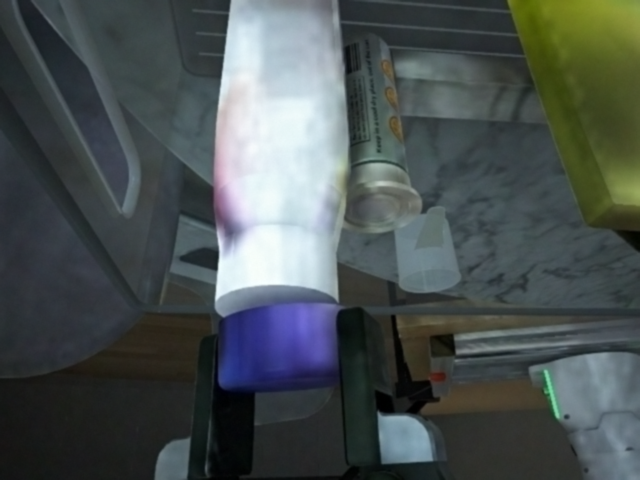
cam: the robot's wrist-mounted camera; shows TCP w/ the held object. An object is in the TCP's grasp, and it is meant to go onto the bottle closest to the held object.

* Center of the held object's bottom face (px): [287, 319]
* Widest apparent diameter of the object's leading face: 137 px
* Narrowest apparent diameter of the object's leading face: 32 px
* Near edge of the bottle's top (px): [277, 284]
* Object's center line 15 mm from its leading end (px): [290, 373]
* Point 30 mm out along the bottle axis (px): [275, 418]
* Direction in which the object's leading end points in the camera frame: [-0.08, -0.92, 0.39]
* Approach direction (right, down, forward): [-0.03, -0.88, 0.48]
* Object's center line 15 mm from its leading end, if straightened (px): [287, 372]
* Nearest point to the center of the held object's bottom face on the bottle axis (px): [277, 319]
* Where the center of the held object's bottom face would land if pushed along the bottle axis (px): [288, 309]

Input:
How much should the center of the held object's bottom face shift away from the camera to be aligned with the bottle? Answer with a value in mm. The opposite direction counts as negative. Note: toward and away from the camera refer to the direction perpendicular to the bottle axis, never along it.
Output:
0

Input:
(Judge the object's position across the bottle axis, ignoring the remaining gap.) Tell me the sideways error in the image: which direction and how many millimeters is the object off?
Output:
Right, 3 mm

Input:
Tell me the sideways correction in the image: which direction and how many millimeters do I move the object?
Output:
Left, 3 mm

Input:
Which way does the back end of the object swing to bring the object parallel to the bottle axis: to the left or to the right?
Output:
Left

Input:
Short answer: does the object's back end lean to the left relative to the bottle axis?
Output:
No

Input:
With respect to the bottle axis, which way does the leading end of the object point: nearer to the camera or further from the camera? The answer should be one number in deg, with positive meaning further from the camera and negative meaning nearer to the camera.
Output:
-5

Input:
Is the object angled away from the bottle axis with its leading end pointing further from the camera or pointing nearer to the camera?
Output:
Nearer
